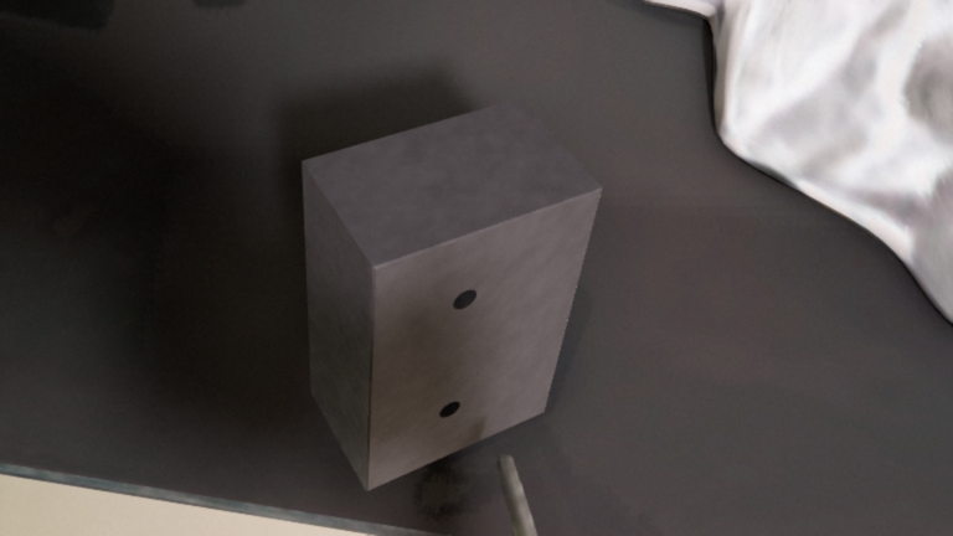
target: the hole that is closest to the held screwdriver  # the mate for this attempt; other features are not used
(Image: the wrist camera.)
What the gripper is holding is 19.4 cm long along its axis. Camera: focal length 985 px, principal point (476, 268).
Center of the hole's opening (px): (449, 409)
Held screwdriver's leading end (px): (503, 458)
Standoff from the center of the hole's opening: 18.2 mm
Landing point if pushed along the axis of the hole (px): (464, 401)
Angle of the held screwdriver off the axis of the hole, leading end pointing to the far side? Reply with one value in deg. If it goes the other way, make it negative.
24
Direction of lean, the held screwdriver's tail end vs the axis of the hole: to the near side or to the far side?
Near side
